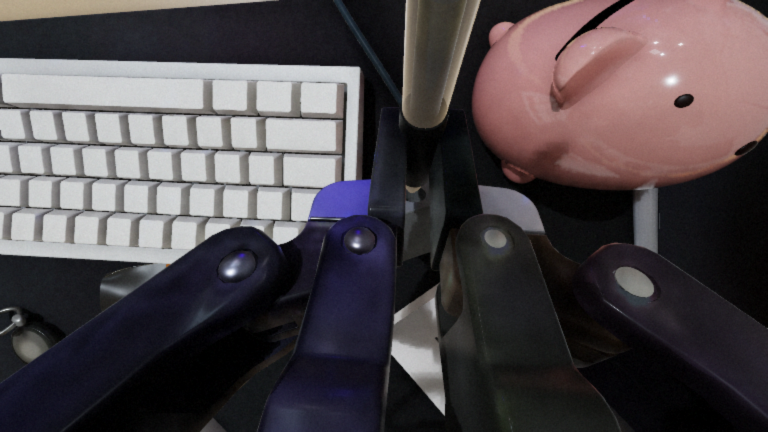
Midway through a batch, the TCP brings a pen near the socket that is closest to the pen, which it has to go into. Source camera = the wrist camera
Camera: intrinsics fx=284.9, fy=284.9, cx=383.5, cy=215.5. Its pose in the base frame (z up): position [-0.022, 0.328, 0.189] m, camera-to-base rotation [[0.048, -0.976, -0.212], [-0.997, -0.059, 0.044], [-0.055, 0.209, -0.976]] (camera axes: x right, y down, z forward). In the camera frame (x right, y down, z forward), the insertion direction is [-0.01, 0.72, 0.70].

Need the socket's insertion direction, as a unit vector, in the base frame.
[-0.85, 0.00, -0.53]
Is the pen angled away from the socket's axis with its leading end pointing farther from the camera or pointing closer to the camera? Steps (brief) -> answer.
If it were straight, the pen would be seen about 52° from end-on
It's seen about 18° from end-on
Its tail end leans 52 - 18 = 34° closer to the camera, so its leading end points farther from the camera
Answer: farther
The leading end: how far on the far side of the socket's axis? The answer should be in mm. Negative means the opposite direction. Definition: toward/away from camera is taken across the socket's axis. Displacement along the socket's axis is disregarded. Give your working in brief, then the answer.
Leading end at (412, 188), socket at (413, 193)
Gap along the axis ≈ 5.5 mm
Pushed straight in, it lands at (410, 198)
Its miss has a component of 5.3 px closer to the camera
Scale that way ≈ 1.52 px/mm
Offset = 5.3 / 1.52 = 3.5 mm
Answer: -3.5
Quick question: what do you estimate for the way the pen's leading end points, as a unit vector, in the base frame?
[-0.42, -0.02, -0.91]
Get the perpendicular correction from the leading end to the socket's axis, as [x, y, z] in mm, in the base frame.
[1.8, -0.9, -2.9]
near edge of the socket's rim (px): (412, 202)
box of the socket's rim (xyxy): [400, 185, 426, 202]
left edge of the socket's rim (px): (400, 192)
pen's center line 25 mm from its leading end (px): (415, 164)
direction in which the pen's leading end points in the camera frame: [0.05, 0.22, 0.97]
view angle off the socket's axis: 51°
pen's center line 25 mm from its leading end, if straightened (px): (417, 131)
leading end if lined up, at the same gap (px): (414, 183)
